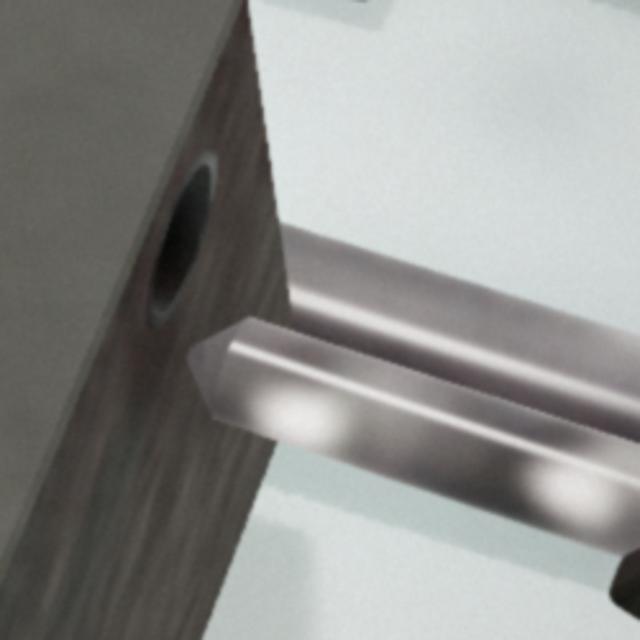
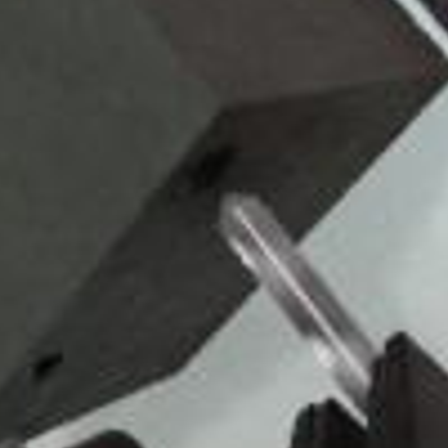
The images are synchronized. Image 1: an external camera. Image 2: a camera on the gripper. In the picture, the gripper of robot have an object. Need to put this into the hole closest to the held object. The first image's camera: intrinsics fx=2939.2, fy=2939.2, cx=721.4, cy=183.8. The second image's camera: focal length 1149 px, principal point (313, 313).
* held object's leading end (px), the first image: (189, 353)
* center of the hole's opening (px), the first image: (182, 239)
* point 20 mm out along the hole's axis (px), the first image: (447, 320)
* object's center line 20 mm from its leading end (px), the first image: (445, 439)
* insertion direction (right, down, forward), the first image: [-0.96, -0.29, 0.04]
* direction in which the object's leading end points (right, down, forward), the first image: [-0.95, -0.31, 0.06]
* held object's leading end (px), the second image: (225, 195)
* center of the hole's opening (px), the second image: (207, 171)
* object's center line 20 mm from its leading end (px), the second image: (299, 291)
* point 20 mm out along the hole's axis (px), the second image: (287, 269)
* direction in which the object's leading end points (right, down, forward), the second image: [-0.60, -0.78, 0.16]
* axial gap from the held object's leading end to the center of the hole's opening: 0.19 cm
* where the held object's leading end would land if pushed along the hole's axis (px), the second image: (218, 186)
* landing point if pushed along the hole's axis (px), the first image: (165, 346)

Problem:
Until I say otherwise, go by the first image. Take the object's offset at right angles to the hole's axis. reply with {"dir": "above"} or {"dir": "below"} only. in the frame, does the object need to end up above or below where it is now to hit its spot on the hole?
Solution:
{"dir": "above"}

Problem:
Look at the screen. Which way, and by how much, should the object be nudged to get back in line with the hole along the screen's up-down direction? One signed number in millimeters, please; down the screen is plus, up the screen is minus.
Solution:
-7.8 mm

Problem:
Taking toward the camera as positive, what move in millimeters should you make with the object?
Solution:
5.8 mm

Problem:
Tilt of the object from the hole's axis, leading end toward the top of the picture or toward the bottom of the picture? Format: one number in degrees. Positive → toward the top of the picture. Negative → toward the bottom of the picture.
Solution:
+1

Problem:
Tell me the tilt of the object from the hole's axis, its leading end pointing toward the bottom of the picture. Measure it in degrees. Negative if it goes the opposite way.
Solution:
-1

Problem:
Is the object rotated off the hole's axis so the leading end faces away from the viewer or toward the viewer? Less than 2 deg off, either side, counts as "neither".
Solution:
neither

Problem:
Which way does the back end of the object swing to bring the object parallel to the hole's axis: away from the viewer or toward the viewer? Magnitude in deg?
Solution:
1 deg away
